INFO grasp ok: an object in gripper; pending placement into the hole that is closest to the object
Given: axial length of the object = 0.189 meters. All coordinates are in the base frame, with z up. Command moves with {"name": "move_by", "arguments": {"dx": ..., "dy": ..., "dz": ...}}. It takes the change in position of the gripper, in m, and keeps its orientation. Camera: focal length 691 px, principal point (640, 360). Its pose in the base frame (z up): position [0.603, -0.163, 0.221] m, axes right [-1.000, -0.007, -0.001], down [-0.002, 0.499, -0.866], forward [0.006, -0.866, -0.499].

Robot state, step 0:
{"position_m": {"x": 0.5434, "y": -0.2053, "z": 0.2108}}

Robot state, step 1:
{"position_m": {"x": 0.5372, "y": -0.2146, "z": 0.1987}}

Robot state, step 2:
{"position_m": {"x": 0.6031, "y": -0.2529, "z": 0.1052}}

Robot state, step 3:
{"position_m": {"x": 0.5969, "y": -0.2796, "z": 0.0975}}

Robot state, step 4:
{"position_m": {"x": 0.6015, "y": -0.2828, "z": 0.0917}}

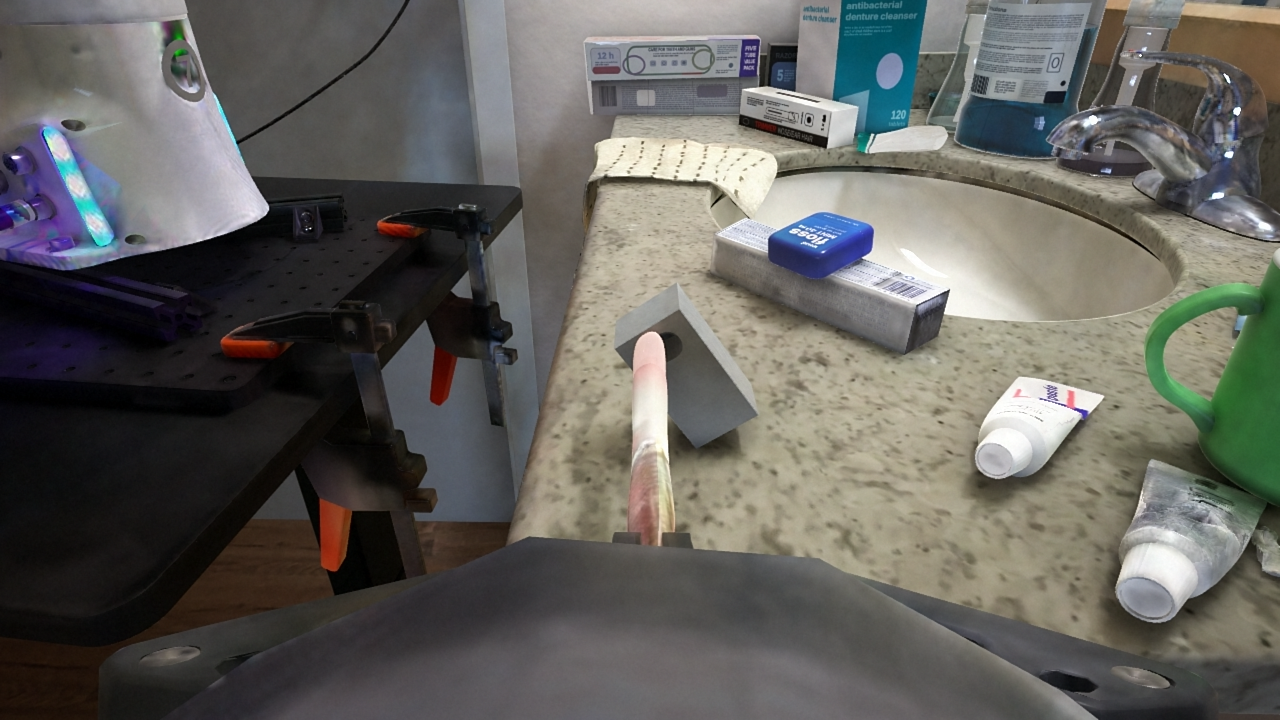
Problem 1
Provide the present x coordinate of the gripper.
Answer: 0.6015 m

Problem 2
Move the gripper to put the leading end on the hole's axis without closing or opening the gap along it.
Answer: {"name": "move_by", "arguments": {"dx": -0.0056, "dy": 0.0000, "dz": -0.0045}}

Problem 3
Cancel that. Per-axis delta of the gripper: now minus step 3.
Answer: {"x": 0.0046, "y": -0.0032, "z": -0.0058}
